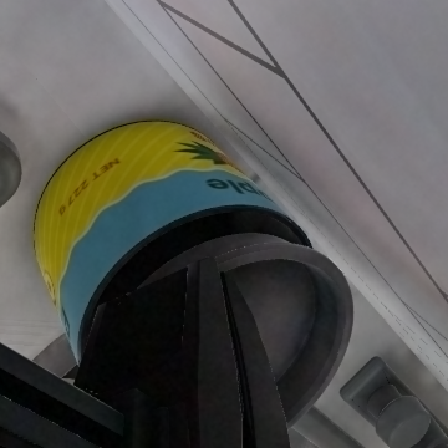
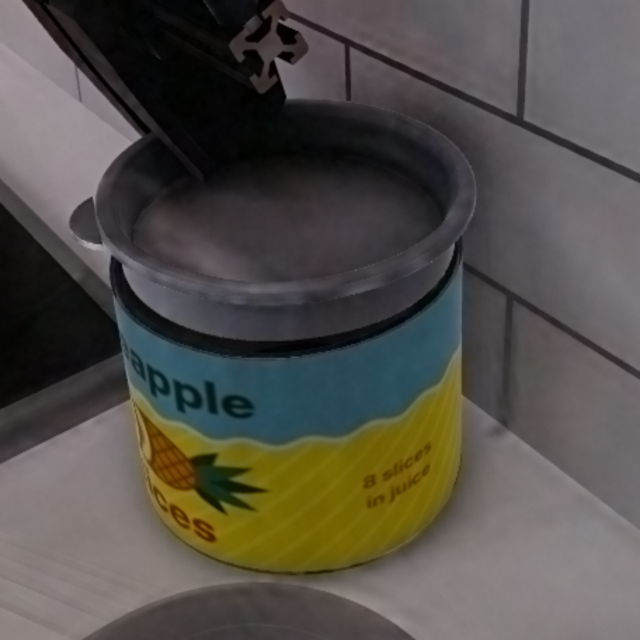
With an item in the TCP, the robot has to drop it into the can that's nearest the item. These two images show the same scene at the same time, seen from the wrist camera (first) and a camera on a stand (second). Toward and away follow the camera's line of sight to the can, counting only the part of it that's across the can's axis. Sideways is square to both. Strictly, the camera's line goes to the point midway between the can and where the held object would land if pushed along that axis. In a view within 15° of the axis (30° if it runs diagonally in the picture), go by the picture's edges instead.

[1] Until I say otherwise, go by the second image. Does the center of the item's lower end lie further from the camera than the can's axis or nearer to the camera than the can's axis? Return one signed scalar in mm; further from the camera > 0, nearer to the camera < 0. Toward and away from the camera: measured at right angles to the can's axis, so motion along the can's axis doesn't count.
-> -3.3
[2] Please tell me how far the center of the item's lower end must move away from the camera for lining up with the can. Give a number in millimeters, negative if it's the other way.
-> 3.3
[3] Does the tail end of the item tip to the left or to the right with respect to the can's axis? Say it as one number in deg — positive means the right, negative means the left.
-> 1
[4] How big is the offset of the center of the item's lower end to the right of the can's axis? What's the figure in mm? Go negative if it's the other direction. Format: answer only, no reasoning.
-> 0.6
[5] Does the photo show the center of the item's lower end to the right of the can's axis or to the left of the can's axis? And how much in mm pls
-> right, 0.6 mm
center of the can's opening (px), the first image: (206, 318)
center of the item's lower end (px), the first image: (215, 337)
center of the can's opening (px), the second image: (286, 245)
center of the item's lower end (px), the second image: (288, 238)
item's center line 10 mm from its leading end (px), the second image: (286, 190)
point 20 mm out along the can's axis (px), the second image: (278, 150)
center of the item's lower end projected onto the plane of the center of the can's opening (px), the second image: (290, 255)
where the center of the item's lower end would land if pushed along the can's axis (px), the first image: (209, 327)
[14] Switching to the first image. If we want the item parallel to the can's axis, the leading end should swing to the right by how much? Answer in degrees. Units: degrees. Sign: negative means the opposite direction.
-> 1
